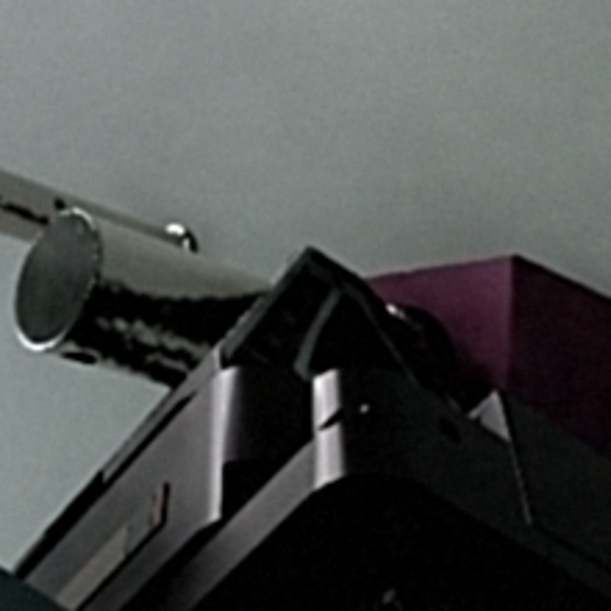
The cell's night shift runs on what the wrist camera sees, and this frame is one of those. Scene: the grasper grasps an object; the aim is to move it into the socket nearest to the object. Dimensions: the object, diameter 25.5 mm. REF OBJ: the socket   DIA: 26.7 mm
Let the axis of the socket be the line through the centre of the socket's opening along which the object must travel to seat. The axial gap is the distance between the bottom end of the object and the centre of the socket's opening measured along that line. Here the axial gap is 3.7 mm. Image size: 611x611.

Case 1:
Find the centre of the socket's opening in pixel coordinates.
(392, 383)

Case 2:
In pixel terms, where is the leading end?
(378, 382)

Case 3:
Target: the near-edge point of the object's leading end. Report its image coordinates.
(432, 399)

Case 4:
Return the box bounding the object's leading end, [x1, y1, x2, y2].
[324, 308, 437, 459]

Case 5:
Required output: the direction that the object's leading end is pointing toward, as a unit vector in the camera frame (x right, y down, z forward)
[0.72, 0.29, 0.62]

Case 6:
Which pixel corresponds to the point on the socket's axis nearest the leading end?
(378, 378)

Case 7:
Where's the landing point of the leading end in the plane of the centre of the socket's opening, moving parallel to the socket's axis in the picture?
(392, 387)

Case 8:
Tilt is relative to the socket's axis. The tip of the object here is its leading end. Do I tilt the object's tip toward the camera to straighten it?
No.

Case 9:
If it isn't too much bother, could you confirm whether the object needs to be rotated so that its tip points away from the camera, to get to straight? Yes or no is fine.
Yes

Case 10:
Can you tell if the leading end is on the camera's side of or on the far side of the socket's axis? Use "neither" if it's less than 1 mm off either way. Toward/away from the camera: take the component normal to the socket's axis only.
neither

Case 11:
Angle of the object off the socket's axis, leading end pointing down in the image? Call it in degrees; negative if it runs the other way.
1

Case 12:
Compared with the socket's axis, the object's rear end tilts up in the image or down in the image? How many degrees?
Up, 1°
